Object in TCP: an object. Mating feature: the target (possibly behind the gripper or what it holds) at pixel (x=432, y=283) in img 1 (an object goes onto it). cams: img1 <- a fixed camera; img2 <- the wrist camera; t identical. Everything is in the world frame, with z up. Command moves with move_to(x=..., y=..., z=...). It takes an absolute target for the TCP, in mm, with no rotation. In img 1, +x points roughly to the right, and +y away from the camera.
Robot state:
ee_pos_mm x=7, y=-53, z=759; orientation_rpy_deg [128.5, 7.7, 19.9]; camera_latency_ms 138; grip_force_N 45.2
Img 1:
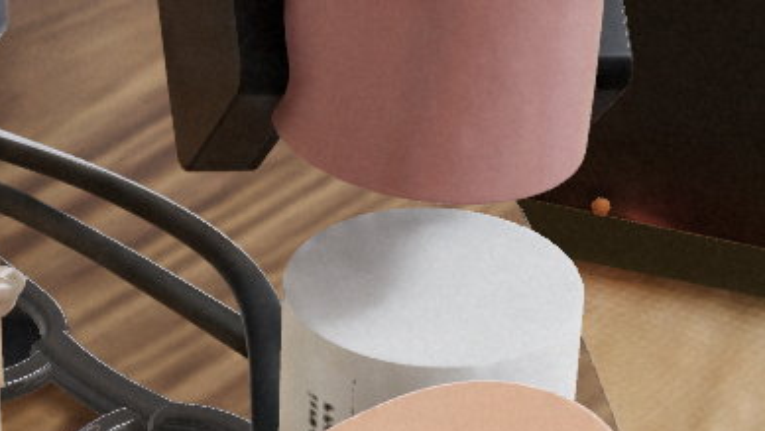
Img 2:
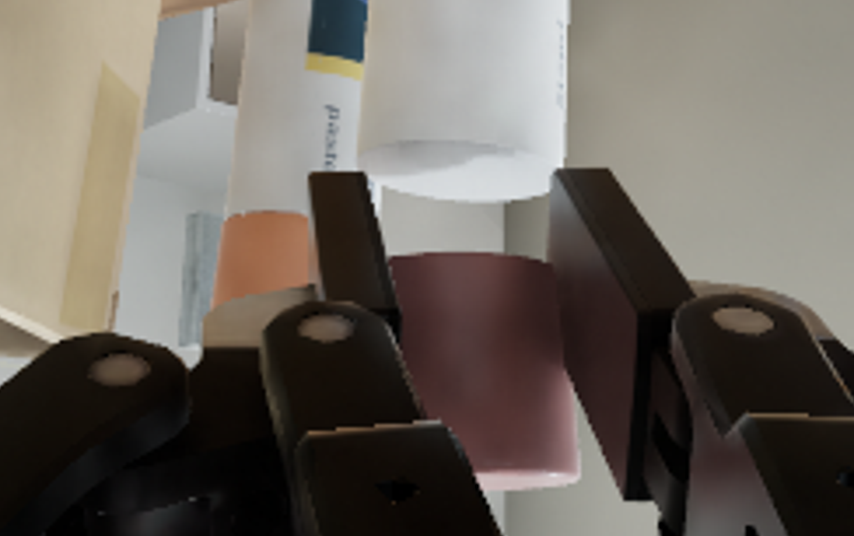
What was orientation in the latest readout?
[128.5, 7.7, 19.9]

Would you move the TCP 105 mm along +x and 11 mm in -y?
move_to(x=112, y=-64, z=759)
